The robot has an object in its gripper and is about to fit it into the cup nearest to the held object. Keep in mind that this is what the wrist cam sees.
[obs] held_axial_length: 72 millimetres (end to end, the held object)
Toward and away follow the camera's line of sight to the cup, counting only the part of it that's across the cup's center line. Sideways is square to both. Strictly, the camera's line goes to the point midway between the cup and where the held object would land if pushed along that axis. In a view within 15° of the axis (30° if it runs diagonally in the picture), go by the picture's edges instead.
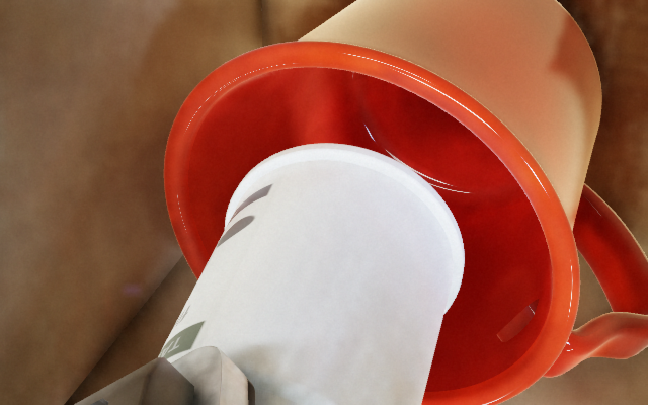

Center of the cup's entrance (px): (347, 256)
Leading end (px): (344, 244)
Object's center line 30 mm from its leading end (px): (301, 355)
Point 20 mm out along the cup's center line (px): (302, 319)
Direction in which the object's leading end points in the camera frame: [0.25, -0.54, 0.80]
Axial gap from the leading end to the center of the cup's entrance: 5.9 mm
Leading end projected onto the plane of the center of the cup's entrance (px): (356, 227)

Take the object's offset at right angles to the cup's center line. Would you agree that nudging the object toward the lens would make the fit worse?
Yes

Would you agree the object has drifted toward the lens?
Yes

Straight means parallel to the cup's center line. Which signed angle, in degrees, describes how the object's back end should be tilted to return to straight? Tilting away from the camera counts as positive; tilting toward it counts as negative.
+7°

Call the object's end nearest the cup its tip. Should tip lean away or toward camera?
toward
